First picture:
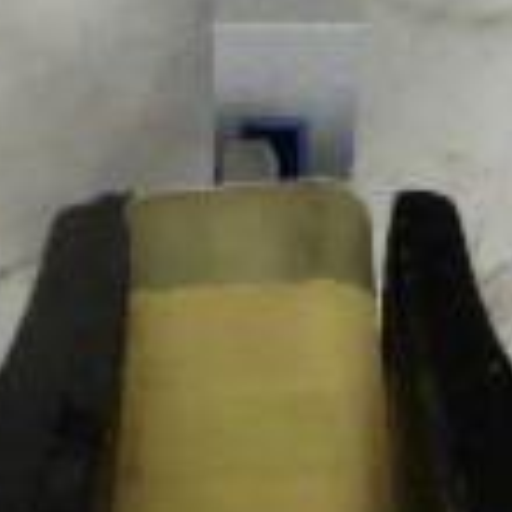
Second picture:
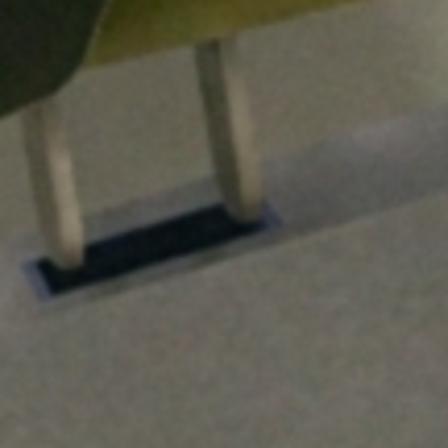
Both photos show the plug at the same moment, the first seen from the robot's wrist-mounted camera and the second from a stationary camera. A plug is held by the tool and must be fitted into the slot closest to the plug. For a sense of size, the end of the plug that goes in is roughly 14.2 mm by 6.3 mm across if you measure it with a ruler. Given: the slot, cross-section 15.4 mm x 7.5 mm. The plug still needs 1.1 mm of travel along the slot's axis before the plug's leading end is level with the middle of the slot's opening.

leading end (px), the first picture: [255, 177]
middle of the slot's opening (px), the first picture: [272, 169]
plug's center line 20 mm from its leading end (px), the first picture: [256, 315]
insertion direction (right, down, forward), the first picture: [-0.02, -0.73, 0.68]
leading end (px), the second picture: [155, 239]
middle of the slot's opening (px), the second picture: [150, 245]
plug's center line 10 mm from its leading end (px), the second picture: [131, 99]
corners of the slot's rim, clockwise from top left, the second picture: [33, 261], [246, 195], [270, 228], [52, 296]
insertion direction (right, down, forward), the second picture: [0.22, 0.91, 0.35]
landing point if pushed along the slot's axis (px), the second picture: [159, 254]
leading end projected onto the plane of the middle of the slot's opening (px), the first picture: [255, 170]

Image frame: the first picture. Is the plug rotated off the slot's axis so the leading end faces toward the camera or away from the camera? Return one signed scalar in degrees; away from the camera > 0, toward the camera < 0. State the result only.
-5

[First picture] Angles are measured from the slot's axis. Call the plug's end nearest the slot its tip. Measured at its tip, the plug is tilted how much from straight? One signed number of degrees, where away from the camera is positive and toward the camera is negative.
-5°

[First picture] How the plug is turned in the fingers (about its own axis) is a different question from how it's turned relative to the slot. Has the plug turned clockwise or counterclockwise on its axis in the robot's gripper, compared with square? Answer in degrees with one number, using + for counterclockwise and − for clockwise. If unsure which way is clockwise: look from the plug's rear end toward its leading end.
6

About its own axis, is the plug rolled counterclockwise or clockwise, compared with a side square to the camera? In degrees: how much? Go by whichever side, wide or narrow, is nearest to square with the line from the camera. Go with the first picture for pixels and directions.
counterclockwise, 6 degrees

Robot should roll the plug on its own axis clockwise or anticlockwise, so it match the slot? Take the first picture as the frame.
clockwise
